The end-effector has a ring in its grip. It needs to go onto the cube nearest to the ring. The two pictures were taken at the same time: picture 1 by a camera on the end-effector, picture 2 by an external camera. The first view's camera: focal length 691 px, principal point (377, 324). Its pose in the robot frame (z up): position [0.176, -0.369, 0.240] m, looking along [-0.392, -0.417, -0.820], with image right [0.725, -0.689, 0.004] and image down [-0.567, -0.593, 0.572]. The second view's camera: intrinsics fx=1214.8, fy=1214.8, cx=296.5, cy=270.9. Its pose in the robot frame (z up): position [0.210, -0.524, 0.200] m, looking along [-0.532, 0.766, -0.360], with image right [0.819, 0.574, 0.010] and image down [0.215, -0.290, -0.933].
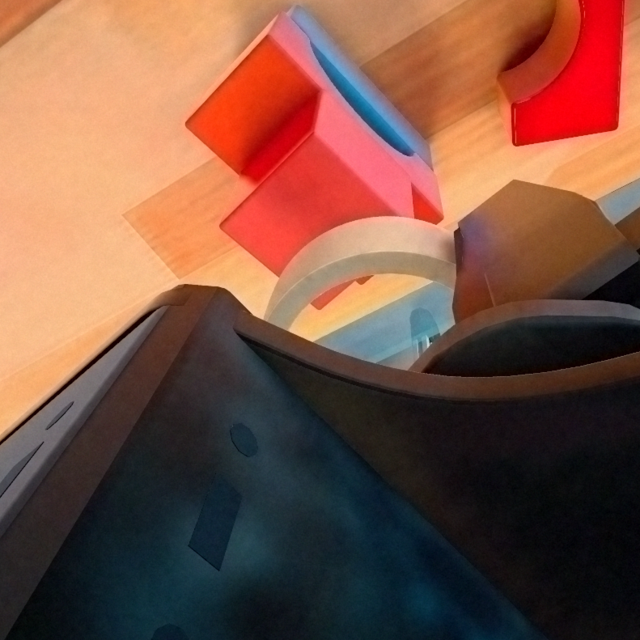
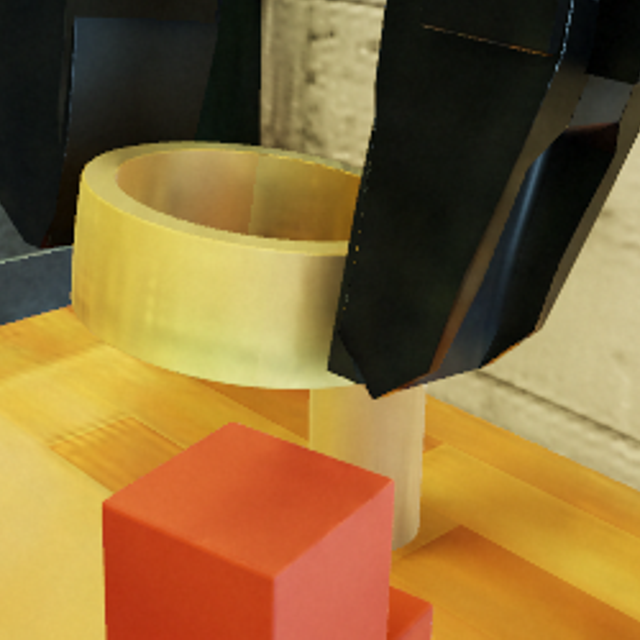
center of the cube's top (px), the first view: (316, 230)
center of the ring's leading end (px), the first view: (387, 330)
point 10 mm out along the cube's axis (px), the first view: (313, 253)
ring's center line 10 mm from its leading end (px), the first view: (388, 360)
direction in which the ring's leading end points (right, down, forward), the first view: [0.00, -0.46, 0.89]
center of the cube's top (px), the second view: (250, 487)
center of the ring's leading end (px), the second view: (248, 312)
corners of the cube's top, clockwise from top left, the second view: (97, 500), (231, 416), (398, 475), (274, 576)
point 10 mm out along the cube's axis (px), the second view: (250, 423)
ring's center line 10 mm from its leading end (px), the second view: (259, 231)
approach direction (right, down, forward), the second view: [-0.01, 0.93, 0.36]
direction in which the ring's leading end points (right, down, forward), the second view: [-0.14, 0.93, 0.33]
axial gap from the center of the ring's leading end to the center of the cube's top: 32 mm
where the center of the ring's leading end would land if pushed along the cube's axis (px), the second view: (249, 547)
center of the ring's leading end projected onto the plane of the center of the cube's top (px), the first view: (384, 240)

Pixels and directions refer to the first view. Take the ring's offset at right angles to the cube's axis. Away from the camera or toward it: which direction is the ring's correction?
Toward the camera.

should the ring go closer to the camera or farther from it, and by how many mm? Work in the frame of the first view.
closer to the camera, 2 mm

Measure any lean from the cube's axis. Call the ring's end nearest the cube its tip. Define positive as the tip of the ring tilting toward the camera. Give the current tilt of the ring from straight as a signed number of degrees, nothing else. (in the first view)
-8

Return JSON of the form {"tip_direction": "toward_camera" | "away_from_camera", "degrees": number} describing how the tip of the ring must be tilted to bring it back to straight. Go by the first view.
{"tip_direction": "toward_camera", "degrees": 8}
